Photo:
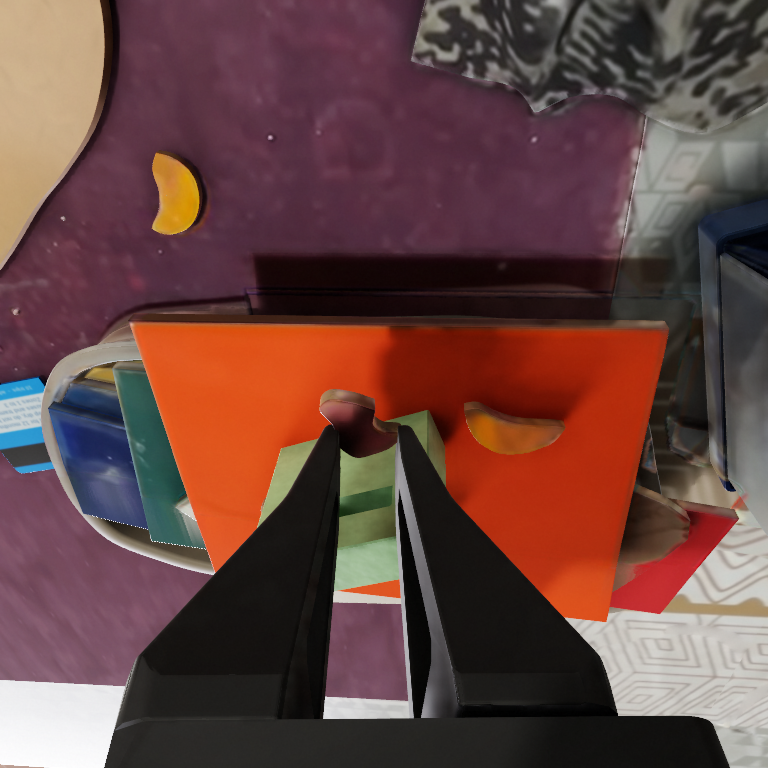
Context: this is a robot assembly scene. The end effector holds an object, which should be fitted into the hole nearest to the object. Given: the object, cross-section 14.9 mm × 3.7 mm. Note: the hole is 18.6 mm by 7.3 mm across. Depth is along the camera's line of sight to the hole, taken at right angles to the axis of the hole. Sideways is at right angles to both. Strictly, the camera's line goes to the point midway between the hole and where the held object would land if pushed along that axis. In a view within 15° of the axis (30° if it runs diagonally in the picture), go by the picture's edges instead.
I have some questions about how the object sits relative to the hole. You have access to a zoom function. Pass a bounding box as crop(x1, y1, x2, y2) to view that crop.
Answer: crop(270, 330, 560, 620)
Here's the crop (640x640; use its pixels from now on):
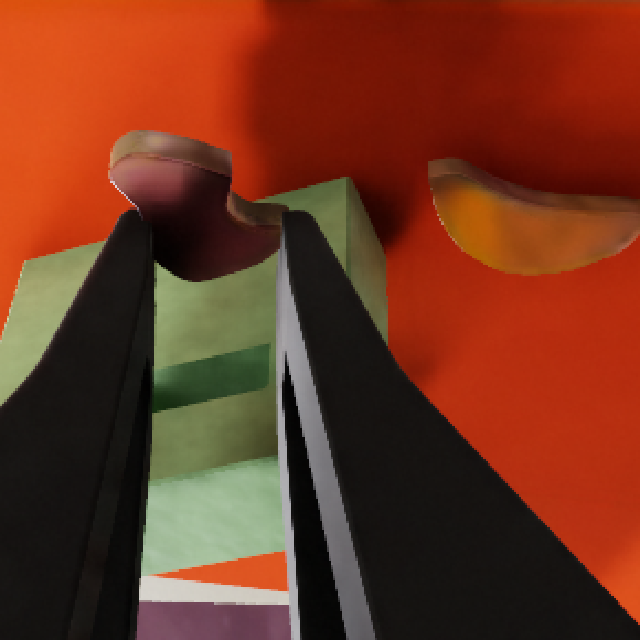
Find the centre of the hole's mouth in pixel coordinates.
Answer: (199, 380)
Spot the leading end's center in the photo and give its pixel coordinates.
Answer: (241, 259)
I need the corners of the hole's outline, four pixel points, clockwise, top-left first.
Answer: (135, 374), (271, 342), (267, 387), (127, 418)
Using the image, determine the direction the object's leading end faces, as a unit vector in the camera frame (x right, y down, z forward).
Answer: [0.49, 0.61, 0.63]
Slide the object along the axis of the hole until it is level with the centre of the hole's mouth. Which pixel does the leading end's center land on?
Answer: (307, 384)
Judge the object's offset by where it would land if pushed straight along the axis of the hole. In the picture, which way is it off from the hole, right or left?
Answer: right
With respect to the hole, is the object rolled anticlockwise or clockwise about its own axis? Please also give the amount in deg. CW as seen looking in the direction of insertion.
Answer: Anticlockwise, 1°
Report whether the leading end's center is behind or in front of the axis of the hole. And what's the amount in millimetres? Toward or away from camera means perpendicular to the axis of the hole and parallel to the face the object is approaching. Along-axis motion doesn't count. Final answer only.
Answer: In front, 10 mm
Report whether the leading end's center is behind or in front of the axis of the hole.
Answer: In front
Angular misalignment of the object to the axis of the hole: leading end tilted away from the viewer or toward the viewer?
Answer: Away
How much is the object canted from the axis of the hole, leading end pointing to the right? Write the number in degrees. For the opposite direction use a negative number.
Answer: 11
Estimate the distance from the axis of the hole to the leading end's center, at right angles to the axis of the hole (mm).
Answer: 15 mm
